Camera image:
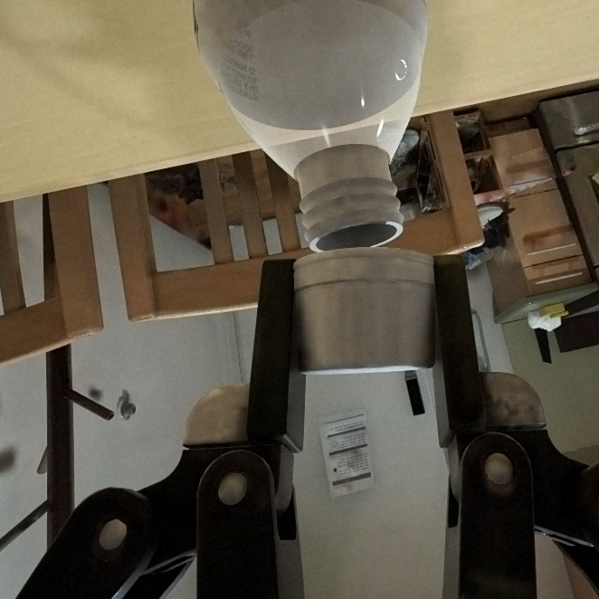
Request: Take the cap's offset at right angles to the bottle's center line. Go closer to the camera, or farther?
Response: Farther.
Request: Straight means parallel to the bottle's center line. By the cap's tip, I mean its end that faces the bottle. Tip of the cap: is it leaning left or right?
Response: Right.
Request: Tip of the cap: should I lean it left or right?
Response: Left.
